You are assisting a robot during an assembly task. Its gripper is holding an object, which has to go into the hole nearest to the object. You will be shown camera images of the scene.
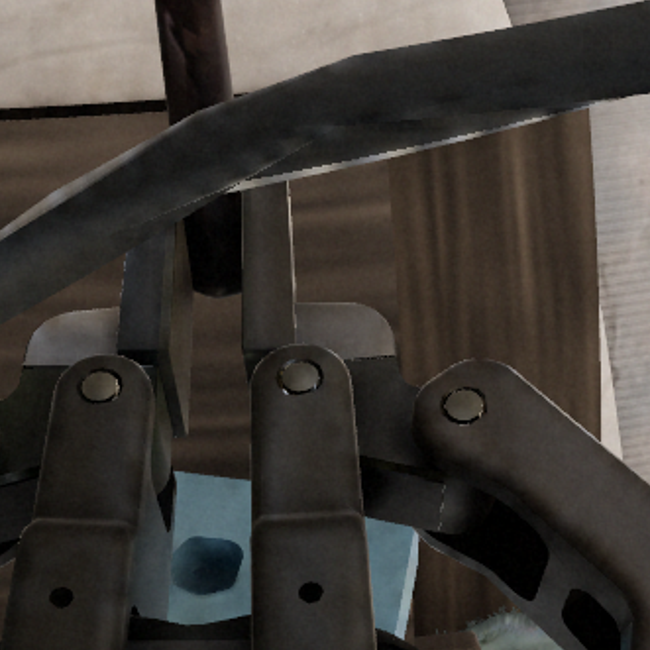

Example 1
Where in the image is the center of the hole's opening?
[206, 564]

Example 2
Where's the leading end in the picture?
[222, 272]

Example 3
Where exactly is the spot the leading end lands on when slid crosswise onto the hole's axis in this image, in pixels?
[157, 273]

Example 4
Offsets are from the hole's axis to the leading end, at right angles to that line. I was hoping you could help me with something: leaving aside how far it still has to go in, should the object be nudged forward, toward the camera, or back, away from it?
back

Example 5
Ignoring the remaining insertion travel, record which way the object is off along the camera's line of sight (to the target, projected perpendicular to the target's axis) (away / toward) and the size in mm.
Toward, 2 mm

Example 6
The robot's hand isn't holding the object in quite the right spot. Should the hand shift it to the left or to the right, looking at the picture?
It should shift it to the left.

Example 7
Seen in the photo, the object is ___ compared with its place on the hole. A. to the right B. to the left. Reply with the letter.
A

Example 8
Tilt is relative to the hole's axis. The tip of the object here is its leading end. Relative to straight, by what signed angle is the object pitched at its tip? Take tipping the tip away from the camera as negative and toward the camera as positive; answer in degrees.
-10°
